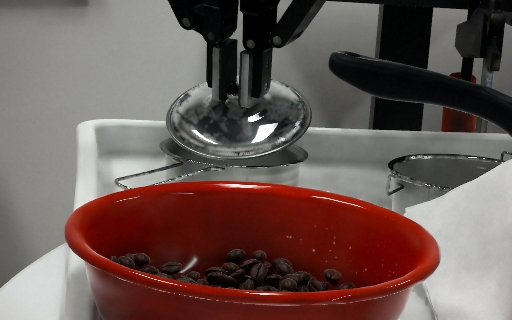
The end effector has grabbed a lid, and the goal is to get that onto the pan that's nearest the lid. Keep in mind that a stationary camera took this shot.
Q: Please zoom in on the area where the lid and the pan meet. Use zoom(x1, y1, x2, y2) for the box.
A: zoom(120, 0, 430, 310)
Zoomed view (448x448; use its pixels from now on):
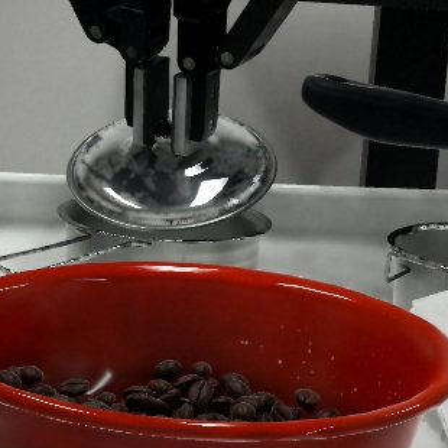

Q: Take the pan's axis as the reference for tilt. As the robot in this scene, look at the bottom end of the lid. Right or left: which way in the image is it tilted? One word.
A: right

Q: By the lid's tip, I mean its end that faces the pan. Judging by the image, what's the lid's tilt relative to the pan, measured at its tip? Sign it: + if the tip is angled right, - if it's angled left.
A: 6°

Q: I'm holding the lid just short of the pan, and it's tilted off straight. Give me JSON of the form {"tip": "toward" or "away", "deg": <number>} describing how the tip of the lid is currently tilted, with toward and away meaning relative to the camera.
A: {"tip": "away", "deg": 24}

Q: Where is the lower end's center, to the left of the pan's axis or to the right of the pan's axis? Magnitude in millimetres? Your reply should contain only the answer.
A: 2.0 mm right

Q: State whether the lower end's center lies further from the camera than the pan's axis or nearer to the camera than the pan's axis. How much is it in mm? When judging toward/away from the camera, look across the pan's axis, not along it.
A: Unclear from this view: somewhere between 8.0 mm nearer and 5.0 mm further. I'd look again from closer, or from another side.

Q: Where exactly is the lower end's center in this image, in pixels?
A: (171, 170)

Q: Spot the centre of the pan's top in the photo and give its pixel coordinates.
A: (164, 215)

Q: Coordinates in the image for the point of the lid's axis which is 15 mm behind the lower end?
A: (169, 143)

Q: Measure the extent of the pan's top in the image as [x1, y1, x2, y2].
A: [56, 192, 270, 241]

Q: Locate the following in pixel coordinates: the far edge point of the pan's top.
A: (165, 192)

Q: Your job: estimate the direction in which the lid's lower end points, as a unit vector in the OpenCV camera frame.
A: [0.05, 0.80, 0.60]

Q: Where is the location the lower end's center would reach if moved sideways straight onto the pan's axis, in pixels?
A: (167, 168)

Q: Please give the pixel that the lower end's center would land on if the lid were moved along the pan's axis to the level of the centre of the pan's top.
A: (168, 217)
